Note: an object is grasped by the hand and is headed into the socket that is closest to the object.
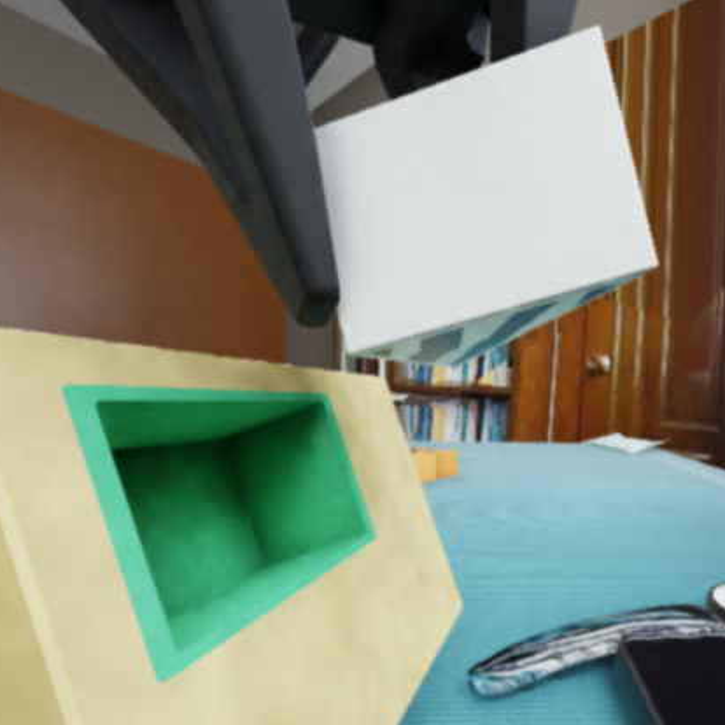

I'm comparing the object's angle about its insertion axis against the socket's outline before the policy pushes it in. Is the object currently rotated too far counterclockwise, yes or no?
Yes.
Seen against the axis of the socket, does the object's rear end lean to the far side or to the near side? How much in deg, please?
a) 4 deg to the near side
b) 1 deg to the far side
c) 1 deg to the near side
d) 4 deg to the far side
a
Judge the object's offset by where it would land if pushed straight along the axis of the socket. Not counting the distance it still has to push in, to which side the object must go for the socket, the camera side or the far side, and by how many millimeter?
To the camera side, 14.0 mm.
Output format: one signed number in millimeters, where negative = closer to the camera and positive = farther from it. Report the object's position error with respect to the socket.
14.0
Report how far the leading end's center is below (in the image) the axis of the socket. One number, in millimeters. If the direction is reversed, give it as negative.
-24.4
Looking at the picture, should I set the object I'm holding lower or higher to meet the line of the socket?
lower
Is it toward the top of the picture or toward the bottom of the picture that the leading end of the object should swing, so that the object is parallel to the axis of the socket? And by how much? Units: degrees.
Down, 4 deg
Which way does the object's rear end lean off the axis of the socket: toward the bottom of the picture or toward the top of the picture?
Down
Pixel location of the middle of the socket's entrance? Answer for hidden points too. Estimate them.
(273, 487)
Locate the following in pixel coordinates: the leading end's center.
(394, 285)
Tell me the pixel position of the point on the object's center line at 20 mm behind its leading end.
(501, 252)
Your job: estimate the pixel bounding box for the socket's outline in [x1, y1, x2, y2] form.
[93, 400, 368, 654]
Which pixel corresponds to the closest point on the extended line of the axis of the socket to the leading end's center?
(428, 432)
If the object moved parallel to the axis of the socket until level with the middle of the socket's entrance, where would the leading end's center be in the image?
(257, 337)
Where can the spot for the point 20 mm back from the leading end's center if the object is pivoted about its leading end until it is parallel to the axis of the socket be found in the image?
(499, 245)
